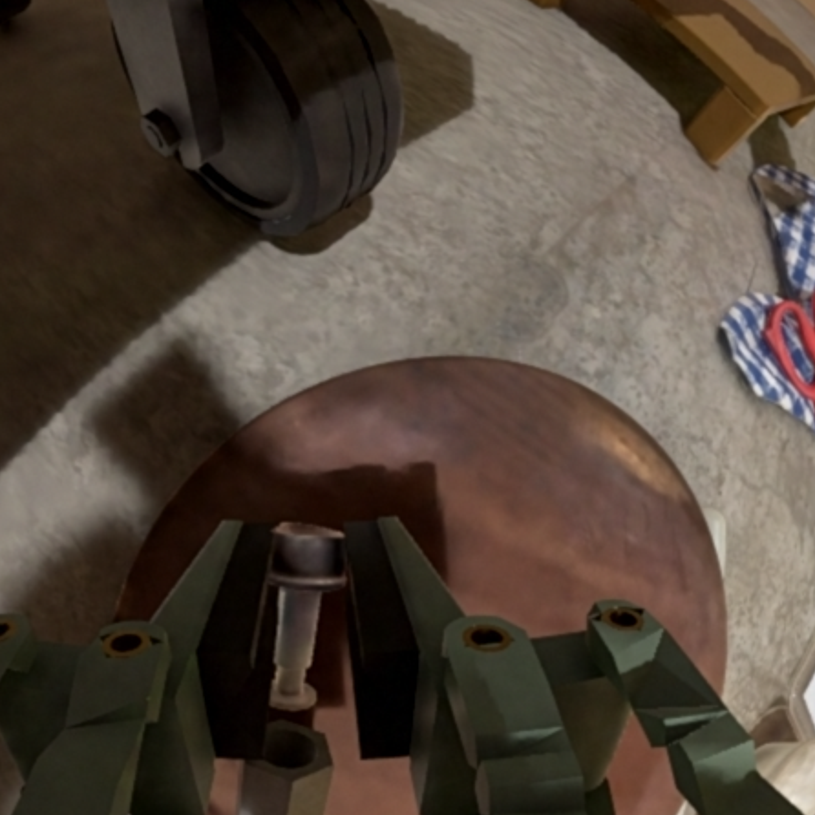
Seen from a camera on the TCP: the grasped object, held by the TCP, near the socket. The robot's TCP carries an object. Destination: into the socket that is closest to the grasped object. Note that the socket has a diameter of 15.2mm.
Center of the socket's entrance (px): x=286, y=748
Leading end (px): x=287, y=698
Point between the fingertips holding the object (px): x=310, y=569
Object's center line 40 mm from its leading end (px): x=306, y=539
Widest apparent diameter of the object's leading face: 56 px
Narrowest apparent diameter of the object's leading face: 26 px
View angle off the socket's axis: 49°
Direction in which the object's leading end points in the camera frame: [-0.12, 0.99, 0.05]
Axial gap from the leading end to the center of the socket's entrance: 11.9 mm
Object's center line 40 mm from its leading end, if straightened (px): x=308, y=544
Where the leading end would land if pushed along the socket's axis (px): x=282, y=735
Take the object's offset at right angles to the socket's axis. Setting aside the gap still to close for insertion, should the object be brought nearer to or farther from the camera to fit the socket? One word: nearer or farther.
nearer
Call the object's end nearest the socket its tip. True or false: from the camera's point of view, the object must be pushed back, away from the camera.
False
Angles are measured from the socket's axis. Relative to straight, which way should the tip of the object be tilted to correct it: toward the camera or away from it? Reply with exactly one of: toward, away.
away
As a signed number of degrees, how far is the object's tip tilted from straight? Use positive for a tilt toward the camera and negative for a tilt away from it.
+6°
